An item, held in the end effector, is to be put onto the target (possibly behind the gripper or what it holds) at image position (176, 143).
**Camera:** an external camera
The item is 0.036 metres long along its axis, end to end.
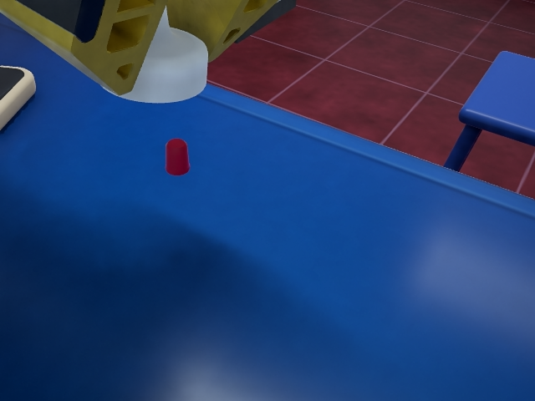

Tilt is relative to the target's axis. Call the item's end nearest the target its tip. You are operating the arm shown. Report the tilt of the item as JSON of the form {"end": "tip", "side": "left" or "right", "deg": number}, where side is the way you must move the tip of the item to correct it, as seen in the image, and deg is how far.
{"end": "tip", "side": "right", "deg": 5}
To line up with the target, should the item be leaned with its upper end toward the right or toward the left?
Its upper end should be leaned toward the left.
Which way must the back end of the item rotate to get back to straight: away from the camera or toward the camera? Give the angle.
Toward the camera, 4°
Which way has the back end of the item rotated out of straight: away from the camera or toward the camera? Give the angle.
Away from the camera, 4°
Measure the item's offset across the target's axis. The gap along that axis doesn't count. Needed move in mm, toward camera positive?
-2 mm
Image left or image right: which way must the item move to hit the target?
Image right
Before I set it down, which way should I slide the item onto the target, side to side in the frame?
Right
